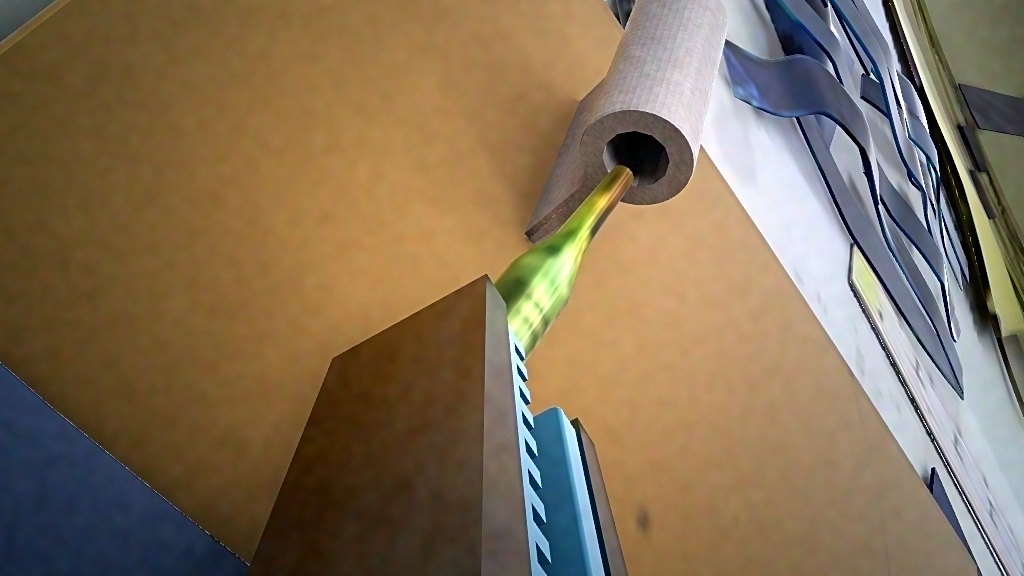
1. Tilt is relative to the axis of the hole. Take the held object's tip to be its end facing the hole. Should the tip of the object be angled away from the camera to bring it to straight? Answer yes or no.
no

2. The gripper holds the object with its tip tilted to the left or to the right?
The tip is tilted to the right.

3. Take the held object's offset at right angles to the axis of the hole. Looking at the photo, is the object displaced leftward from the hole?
Yes

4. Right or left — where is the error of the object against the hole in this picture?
Left

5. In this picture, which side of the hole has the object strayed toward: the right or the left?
It has strayed toward the left.

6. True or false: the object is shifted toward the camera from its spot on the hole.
False
